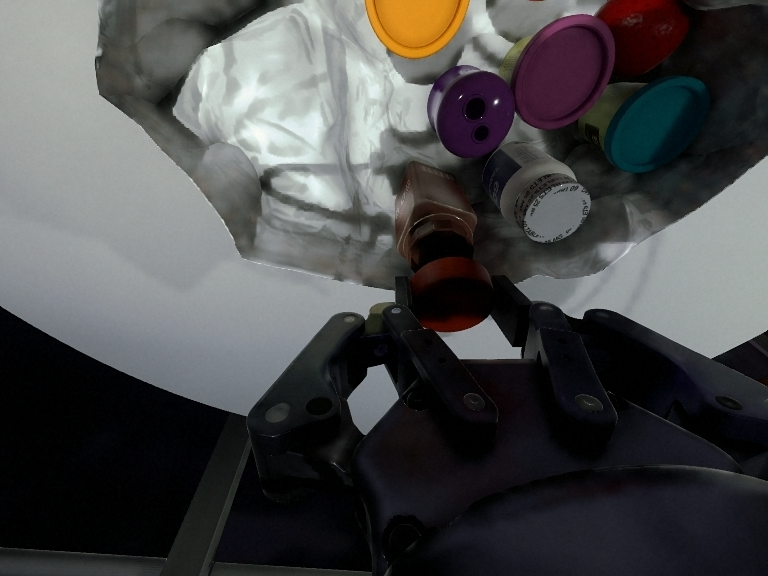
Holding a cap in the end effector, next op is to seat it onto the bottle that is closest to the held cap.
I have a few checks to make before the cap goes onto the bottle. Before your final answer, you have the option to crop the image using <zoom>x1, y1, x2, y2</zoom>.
<zoom>380, 180, 520, 320</zoom>
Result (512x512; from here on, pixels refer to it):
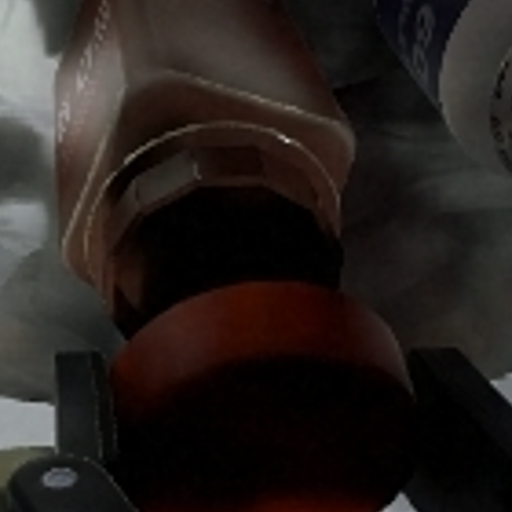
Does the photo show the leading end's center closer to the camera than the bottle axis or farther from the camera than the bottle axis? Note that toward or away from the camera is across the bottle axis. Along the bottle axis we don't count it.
Farther
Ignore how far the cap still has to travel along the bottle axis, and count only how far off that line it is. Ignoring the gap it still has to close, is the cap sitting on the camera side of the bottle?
No
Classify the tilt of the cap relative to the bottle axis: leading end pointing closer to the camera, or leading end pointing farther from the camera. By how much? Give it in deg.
Closer, 5.2°
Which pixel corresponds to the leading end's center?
[250, 395]
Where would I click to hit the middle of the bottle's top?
[222, 283]
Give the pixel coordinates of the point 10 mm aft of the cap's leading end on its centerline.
[261, 444]
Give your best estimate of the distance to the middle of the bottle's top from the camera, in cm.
17.8 cm
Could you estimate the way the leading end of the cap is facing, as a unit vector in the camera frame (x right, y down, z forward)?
[0.01, -0.69, 0.72]
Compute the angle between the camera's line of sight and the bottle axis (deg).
34.1°
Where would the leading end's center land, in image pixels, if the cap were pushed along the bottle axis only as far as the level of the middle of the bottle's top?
[231, 320]
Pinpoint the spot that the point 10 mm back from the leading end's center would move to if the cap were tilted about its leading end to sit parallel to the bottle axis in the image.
[262, 439]
